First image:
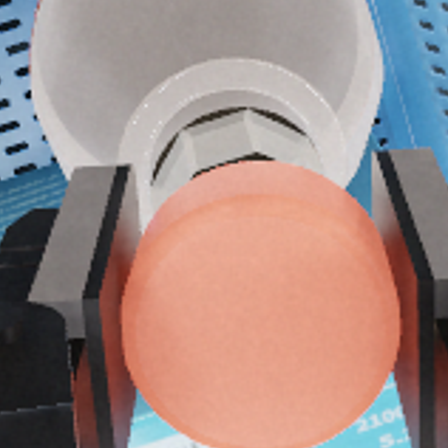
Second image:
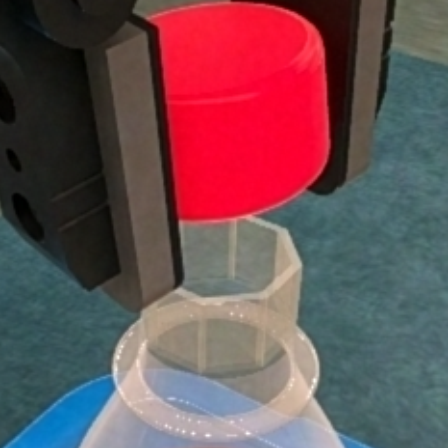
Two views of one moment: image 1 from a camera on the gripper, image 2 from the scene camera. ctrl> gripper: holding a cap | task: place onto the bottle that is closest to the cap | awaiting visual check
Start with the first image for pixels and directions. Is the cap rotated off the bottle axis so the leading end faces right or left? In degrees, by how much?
5° right
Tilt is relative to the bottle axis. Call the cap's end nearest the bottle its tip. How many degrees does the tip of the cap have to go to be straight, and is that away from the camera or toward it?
7°, toward the camera
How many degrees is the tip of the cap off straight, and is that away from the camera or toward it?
7°, away from the camera
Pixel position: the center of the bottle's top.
[249, 230]
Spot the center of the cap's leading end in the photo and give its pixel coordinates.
[261, 278]
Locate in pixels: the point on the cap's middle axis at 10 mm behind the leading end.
[260, 310]
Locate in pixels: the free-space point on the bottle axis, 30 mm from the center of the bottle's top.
[279, 344]
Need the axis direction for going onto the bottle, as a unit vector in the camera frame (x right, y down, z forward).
[-0.13, -0.33, 0.94]
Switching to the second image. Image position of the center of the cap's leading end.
[220, 164]
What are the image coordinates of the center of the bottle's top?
[219, 253]
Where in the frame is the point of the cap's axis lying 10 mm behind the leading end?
[209, 95]
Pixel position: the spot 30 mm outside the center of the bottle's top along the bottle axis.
[225, 53]
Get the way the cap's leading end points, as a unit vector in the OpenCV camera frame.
[0.12, 0.75, 0.65]
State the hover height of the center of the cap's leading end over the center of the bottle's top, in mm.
14
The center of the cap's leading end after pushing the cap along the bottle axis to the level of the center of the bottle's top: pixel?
[217, 253]
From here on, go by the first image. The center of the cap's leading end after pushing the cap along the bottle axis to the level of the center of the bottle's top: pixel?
[248, 228]
